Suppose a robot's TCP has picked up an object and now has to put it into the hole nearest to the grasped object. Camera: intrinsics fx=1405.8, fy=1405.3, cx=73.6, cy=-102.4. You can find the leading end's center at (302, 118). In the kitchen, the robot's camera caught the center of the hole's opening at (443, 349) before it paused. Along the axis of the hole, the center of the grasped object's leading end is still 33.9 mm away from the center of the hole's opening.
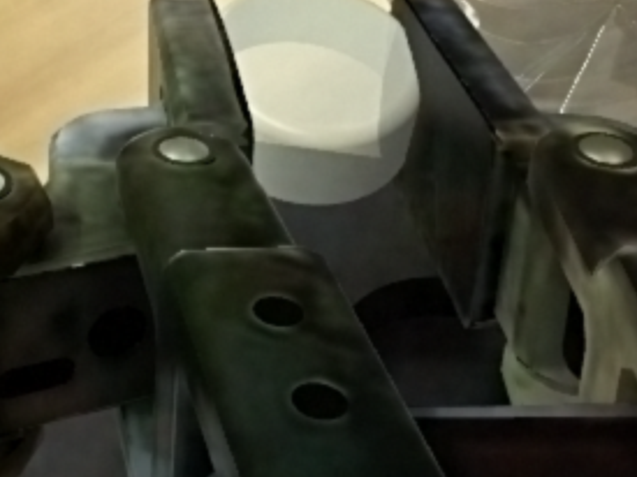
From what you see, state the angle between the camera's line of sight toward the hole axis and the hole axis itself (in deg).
46
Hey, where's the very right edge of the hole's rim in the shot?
(553, 353)
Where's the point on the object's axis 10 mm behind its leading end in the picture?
(313, 60)
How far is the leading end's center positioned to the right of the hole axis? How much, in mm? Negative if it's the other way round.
-16.0
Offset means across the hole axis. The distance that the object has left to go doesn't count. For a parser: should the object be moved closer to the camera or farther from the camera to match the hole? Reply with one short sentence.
It should be moved closer to the camera.
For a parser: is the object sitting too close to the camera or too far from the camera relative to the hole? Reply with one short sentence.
It is too far from the camera.
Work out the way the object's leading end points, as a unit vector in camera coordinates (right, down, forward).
[-0.02, 0.77, 0.64]
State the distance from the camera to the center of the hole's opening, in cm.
19.1 cm
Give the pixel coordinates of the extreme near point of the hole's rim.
(450, 431)
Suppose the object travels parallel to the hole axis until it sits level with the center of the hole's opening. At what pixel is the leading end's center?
(314, 334)
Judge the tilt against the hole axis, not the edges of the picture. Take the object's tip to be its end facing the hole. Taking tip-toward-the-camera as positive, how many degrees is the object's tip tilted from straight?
-12 degrees
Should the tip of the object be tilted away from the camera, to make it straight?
No
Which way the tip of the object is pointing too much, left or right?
It points too much to the left.
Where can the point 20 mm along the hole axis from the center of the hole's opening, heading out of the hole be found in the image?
(443, 223)
